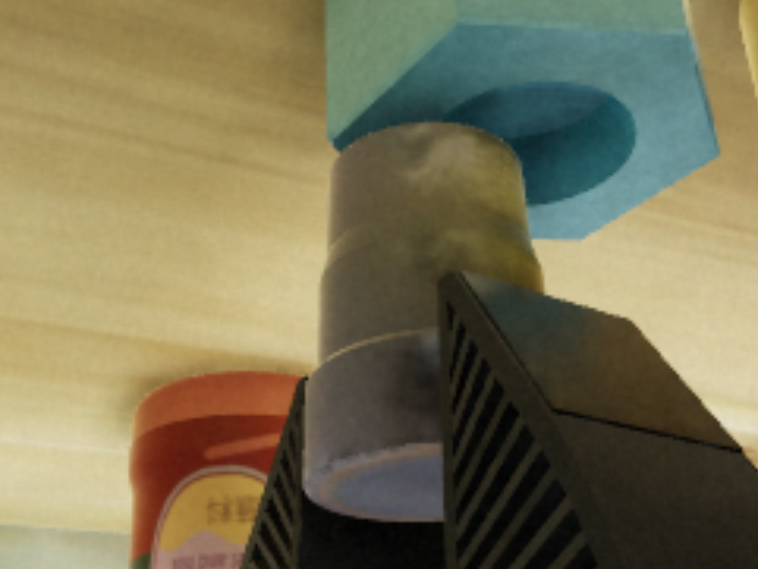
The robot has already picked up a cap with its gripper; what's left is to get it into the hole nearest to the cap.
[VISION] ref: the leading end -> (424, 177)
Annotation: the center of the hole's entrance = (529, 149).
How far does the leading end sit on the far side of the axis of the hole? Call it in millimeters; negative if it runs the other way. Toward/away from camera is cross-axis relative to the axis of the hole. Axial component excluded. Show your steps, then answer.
Leading end at (424, 177), hole at (529, 149)
Gap along the axis ≈ 0.7 mm
Pushed straight in, it lands at (424, 173)
Its miss has a component of 14.0 px farther from the camera
Scale that way ≈ 4.27 px/mm
Offset = 14.0 / 4.27 = 3.3 mm
Answer: +3.3

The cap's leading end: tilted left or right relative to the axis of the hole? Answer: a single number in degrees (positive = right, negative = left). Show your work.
Leading end at (424, 177)
30 mm back along its center line: (436, 380)
If it were straight, that would be at (435, 378)
The difference has a component of 0.8 px right
At about 7.98 px/mm, that's 0.8 / 7.98 = 0.1 mm
Its tail end leans asin(0.1 / 30) = 0° that way
Answer: 0

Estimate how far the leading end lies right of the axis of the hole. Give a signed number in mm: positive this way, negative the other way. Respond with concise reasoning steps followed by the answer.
Leading end at (424, 177), hole at (529, 149)
Gap along the axis ≈ 0.7 mm
Pushed straight in, it lands at (424, 173)
Its miss has a component of 106.6 px left
Scale that way ≈ 7.37 px/mm
Offset = 106.6 / 7.37 = 14.5 mm
Answer: -14.5

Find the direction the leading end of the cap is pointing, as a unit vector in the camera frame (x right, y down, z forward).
[-0.05, -0.91, 0.41]
